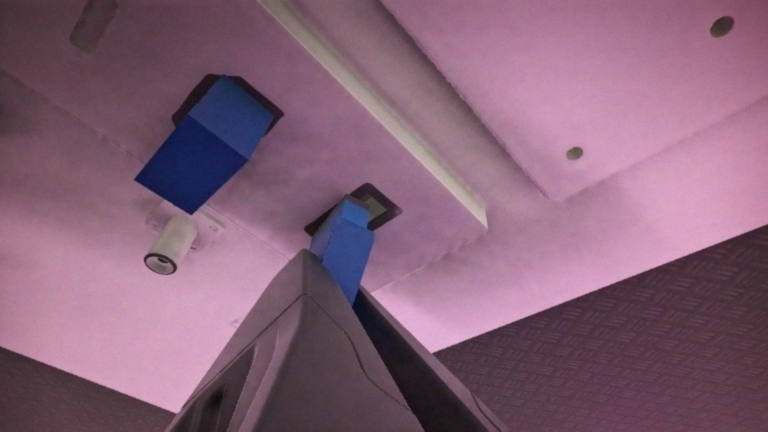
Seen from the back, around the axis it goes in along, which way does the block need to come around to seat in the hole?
Clockwise

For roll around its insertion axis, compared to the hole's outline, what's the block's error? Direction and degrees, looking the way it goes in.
Counterclockwise 15°

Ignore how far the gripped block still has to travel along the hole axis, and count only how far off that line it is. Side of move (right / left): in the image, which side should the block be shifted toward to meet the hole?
Right

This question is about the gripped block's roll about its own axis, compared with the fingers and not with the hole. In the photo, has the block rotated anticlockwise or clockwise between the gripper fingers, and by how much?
It has rotated 13° anticlockwise between the fingers.

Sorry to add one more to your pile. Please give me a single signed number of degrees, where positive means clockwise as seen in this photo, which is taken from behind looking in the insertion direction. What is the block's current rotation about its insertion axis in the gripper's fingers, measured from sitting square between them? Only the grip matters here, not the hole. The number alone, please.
-13

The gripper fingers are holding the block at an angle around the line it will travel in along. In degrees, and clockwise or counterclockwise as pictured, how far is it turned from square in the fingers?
13 degrees, counterclockwise
